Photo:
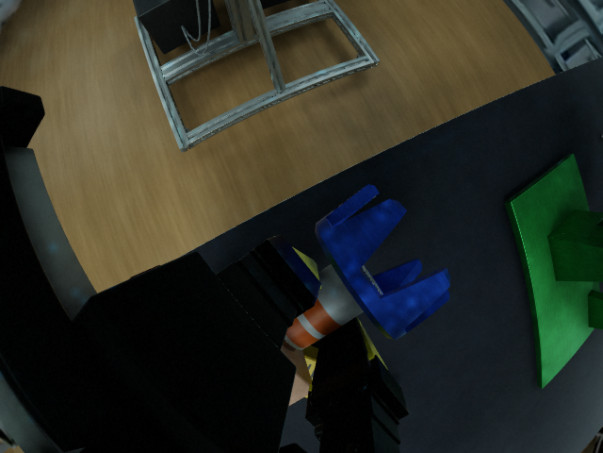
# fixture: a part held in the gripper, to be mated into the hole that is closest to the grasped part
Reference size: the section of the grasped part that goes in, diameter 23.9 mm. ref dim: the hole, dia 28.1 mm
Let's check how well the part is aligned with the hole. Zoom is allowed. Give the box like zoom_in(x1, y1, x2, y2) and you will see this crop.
zoom_in(260, 190, 480, 410)
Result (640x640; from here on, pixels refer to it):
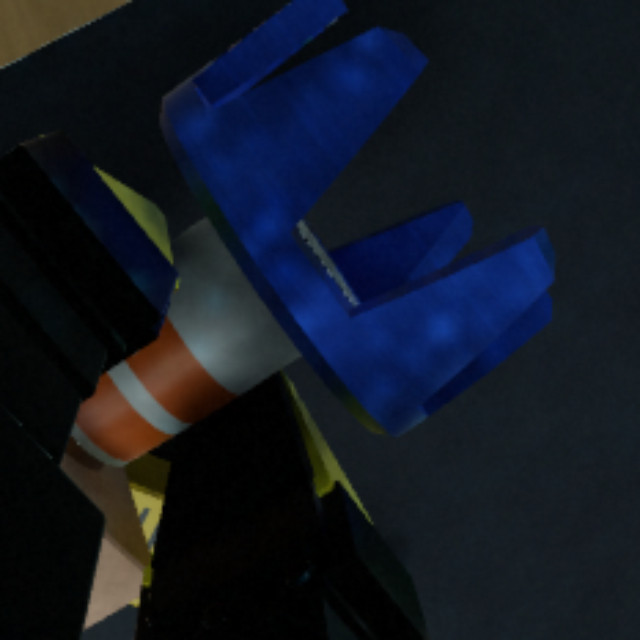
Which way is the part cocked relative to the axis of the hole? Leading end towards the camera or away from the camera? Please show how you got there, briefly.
If it were straight, the part would be seen about 78° from end-on
It's seen about 68° from end-on
Its tail end leans 78 - 68 = 10° towards the camera, so its leading end points away from the camera
Final answer: Away
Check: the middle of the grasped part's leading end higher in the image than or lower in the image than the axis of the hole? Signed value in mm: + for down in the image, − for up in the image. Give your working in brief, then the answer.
Leading end at x=82, y=397, hole at x=48, y=394
Gap along the axis ≈ 4.3 mm
Pushed straight in, it lands at x=59, y=413
Its miss has a component of 22.0 px down in the image
Scale that way ≈ 6.55 px/mm
Offset = 22.0 / 6.55 = 3.4 mm
Final answer: 3.4
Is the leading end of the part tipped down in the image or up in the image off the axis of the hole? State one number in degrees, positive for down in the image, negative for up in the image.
-3
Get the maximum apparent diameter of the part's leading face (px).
159 px
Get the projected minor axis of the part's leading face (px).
60 px
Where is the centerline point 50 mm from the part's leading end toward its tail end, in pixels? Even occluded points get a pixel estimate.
x=365, y=206
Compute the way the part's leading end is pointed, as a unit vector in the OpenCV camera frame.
[-0.79, 0.59, 0.14]
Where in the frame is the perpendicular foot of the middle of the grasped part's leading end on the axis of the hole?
x=70, y=378
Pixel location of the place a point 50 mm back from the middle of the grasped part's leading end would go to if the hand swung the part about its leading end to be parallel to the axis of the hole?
x=349, y=197
